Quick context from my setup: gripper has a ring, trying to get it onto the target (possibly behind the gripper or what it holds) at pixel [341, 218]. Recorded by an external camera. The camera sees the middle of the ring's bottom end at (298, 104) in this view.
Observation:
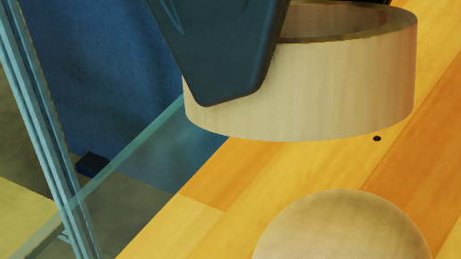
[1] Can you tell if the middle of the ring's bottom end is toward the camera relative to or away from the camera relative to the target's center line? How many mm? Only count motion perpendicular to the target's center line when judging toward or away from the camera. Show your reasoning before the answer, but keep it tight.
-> Leading end at (298, 104), target at (341, 218)
Gap along the axis ≈ 26.0 mm
Pushed straight on, it lands at (303, 204)
Its miss has a component of 14.6 px away from the camera
Scale that way ≈ 3.55 px/mm
Offset = 14.6 / 3.55 = 4.1 mm
So: away, 4.1 mm

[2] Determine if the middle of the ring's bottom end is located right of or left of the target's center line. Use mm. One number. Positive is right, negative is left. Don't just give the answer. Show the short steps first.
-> Leading end at (298, 104), target at (341, 218)
Gap along the axis ≈ 26.0 mm
Pushed straight on, it lands at (303, 204)
Its miss has a component of 37.9 px left
Scale that way ≈ 4.92 px/mm
Offset = 37.9 / 4.92 = 7.7 mm
So: -7.7

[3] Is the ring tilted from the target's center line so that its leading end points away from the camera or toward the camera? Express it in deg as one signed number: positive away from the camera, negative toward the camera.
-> -22

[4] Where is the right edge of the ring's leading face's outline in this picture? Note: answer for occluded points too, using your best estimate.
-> (412, 102)

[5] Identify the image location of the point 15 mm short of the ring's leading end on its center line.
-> (296, 21)

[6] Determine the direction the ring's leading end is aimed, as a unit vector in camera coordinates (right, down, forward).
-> [0.04, 0.91, 0.40]

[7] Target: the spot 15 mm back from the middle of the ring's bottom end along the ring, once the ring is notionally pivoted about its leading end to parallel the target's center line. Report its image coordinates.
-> (295, 33)
